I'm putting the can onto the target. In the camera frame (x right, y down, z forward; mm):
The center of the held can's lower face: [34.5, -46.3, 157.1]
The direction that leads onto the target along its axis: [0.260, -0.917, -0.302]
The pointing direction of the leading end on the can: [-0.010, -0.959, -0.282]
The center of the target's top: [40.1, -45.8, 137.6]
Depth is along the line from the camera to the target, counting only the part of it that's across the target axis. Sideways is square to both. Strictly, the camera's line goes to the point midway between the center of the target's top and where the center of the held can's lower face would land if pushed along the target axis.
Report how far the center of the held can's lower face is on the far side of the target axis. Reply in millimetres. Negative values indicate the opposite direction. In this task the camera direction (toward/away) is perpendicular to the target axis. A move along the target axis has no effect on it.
17.3
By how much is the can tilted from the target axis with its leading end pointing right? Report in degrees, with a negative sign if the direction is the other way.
-15.6
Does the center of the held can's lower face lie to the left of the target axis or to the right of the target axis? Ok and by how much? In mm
Left, 8.1 mm
